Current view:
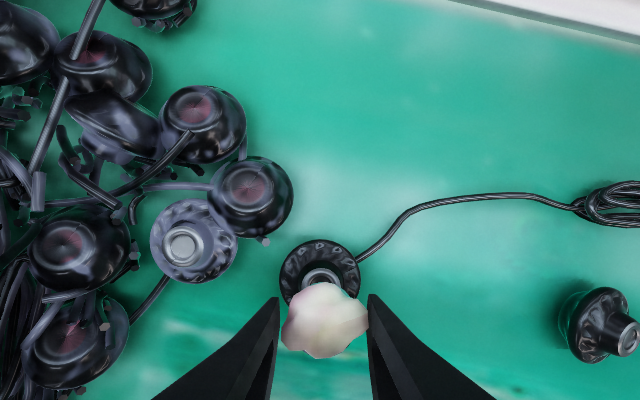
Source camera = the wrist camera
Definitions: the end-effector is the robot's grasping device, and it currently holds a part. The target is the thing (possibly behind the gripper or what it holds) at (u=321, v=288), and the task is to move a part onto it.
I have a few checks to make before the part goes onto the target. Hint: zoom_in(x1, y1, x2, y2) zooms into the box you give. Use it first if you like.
zoom_in(240, 250, 360, 370)
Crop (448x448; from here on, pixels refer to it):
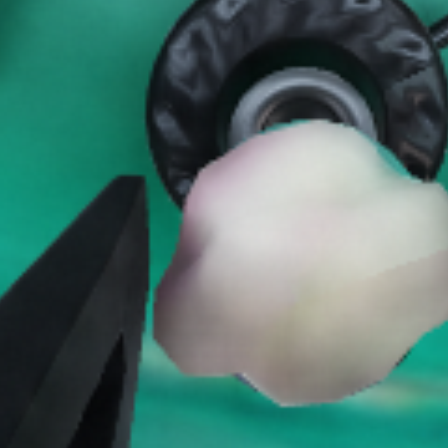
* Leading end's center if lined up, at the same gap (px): (309, 203)
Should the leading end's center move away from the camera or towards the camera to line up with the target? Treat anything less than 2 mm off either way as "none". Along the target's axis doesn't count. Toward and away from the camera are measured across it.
Towards
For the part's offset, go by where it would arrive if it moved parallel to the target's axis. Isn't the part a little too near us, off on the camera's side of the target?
No
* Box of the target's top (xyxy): [226, 66, 377, 217]
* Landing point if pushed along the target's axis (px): (302, 174)
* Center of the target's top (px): (302, 141)
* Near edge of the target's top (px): (293, 66)
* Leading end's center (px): (310, 241)
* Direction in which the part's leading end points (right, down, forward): [0.03, 0.04, 1.00]
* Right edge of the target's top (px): (378, 132)
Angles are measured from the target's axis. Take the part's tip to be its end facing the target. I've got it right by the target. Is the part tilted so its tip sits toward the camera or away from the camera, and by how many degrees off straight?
Tip away from the camera, 4°
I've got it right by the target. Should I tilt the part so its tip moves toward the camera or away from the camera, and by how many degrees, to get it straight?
Tip toward the camera, 4°
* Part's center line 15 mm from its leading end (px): (307, 301)
